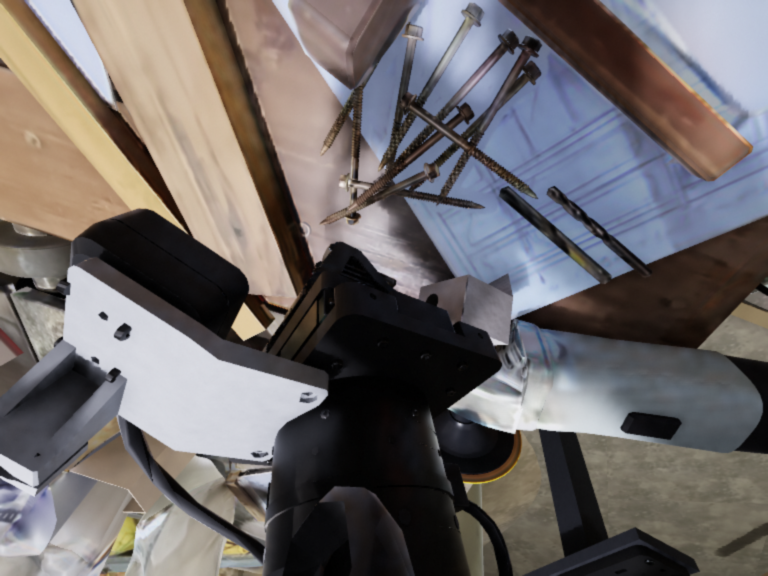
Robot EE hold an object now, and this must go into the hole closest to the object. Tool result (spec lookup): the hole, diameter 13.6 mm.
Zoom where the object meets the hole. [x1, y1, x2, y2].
[370, 250, 470, 350]
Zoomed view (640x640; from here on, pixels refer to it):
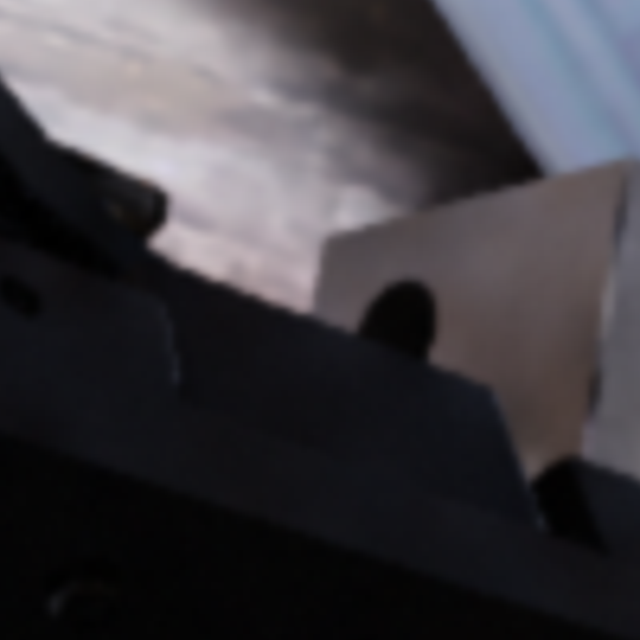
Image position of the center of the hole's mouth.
[392, 339]
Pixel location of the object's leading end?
[155, 218]
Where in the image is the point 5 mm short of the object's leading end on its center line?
[113, 199]
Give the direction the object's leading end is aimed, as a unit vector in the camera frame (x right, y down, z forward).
[0.83, 0.36, 0.43]
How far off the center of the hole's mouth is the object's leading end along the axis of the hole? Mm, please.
30.2 mm
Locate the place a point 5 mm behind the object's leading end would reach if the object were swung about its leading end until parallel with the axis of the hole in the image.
[113, 200]
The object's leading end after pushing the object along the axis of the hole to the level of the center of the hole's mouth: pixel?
[389, 320]
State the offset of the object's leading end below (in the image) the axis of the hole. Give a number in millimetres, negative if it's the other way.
-1.7
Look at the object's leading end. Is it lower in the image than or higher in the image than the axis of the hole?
Higher
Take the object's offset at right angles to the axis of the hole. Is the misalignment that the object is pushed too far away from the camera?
Yes
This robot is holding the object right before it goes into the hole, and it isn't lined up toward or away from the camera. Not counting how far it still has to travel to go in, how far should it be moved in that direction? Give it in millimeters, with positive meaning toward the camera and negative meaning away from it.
+1.9 mm
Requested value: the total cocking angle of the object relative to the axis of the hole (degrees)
2.2°
